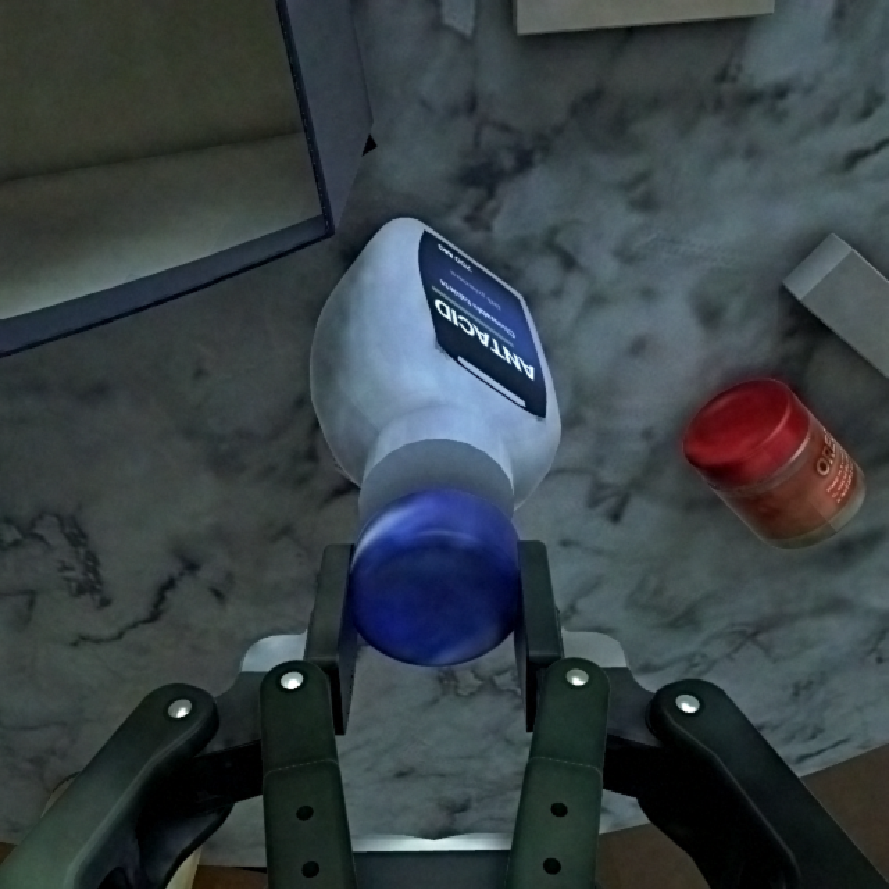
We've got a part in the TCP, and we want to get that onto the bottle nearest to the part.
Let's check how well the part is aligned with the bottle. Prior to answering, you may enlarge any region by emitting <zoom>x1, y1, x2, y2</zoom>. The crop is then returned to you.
<zoom>300, 370, 580, 650</zoom>
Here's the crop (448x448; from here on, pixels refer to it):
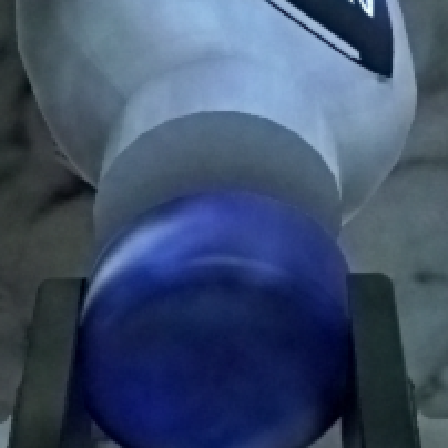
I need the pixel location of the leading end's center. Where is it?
[219, 301]
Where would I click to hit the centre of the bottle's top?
[219, 220]
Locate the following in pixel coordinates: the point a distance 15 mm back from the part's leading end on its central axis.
[219, 371]
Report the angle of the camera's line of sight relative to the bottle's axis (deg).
35 deg
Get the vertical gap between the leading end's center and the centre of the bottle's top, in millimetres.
6.7 mm
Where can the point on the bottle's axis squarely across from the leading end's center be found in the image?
[219, 248]
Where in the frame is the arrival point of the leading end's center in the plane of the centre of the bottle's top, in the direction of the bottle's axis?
[219, 272]
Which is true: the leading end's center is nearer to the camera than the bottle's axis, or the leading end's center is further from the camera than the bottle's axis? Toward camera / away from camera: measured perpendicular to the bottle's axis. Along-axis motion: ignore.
further
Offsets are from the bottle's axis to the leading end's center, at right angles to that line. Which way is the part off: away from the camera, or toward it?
away
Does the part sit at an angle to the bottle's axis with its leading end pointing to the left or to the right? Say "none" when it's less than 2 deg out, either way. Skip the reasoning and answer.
none
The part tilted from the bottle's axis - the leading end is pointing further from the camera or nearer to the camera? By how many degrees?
nearer, 1 deg
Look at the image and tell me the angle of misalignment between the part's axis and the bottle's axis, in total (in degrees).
1 deg
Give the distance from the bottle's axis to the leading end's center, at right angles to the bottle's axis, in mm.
9.3 mm
